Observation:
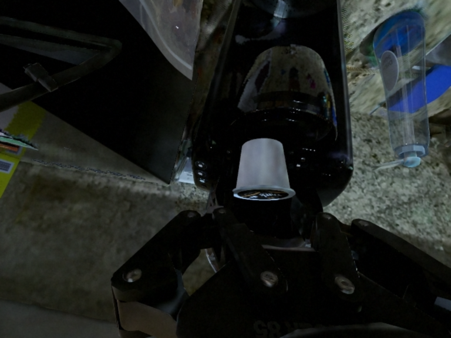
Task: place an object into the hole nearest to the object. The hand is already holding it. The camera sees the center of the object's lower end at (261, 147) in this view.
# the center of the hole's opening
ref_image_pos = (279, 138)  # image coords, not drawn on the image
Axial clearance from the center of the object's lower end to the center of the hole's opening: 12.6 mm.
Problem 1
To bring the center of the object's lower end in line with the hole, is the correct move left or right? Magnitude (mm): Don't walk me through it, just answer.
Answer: right, 14.3 mm

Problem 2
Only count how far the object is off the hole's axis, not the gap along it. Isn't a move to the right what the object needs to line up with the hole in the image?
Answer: Yes

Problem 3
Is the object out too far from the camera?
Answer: No

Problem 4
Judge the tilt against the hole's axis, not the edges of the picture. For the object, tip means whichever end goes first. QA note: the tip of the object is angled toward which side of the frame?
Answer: Left

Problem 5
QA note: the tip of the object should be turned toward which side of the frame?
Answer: Right

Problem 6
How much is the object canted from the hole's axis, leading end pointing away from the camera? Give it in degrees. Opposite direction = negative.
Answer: +1

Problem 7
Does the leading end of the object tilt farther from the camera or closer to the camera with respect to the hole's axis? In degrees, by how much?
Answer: farther, 1 degree
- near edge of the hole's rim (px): (281, 124)
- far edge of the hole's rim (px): (277, 148)
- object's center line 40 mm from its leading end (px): (262, 191)
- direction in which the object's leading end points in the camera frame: [0.05, -0.95, 0.32]
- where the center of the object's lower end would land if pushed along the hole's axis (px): (263, 135)
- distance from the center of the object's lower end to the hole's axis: 14.7 mm
